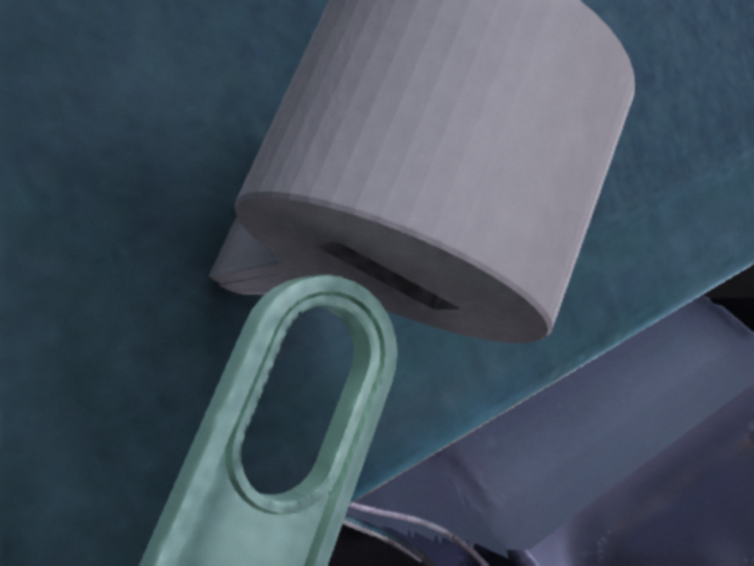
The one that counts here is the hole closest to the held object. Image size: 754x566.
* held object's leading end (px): [347, 282]
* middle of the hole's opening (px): [388, 277]
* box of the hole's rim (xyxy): [313, 241, 462, 309]
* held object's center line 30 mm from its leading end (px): [260, 501]
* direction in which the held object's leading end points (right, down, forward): [0.35, -0.90, 0.25]
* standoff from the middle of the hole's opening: 5 mm
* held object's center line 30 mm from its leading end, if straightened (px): [256, 499]
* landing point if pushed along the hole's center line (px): [360, 251]
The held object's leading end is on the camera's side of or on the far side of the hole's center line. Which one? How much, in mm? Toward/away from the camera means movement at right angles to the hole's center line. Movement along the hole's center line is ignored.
camera's side, 8 mm
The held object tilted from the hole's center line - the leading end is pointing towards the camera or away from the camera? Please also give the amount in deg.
away, 1.6°
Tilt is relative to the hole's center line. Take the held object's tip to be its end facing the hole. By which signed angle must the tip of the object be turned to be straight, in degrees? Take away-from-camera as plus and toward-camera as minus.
-1.6°
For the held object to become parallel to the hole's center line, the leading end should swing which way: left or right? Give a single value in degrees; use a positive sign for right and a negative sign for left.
1.0
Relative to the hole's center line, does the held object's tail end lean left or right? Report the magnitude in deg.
right, 1.0°
